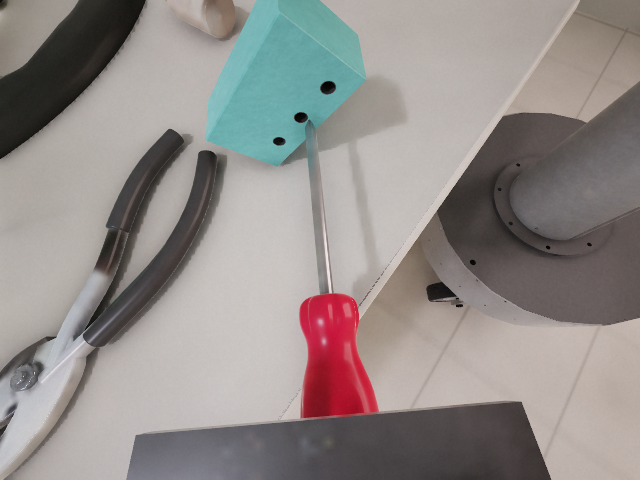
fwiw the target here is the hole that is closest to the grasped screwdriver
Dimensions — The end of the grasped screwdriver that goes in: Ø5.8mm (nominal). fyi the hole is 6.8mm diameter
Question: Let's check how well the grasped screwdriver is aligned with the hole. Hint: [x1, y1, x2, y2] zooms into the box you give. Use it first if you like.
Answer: [260, 80, 360, 180]
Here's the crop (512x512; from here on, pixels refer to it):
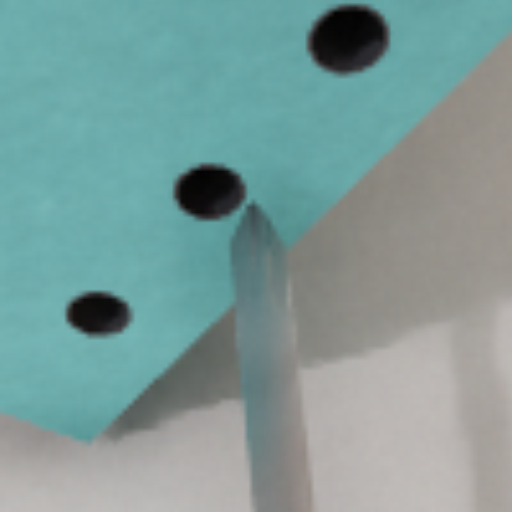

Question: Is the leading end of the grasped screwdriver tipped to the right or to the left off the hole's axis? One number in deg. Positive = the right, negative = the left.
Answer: 0

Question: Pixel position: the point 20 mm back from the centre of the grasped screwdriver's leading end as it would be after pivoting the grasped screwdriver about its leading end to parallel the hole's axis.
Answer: (268, 368)

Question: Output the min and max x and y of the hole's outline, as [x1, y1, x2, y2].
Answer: [176, 166, 242, 217]

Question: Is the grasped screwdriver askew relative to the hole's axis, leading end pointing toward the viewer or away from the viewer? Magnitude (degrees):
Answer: Away, 1°

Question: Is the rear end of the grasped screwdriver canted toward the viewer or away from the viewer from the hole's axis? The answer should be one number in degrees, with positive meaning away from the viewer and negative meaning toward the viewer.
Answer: -1

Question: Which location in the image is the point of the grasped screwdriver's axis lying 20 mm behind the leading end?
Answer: (269, 365)

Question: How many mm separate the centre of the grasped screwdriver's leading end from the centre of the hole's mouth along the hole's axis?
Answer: 2.4 mm

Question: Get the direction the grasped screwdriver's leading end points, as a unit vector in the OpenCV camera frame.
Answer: [-0.09, -0.93, 0.35]

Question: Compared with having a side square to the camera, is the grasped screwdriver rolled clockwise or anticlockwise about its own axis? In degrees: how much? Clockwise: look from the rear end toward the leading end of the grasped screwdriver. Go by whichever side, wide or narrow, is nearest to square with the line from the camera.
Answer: Hard to tell from this view: somewhere between 20° anticlockwise and 49° anticlockwise. A closer look or another angle would help.

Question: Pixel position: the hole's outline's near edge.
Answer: (206, 166)

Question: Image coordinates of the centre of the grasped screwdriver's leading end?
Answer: (253, 207)

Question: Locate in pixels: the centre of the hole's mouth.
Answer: (209, 192)

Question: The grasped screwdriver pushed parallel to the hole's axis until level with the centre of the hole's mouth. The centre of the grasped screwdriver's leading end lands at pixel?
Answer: (252, 188)
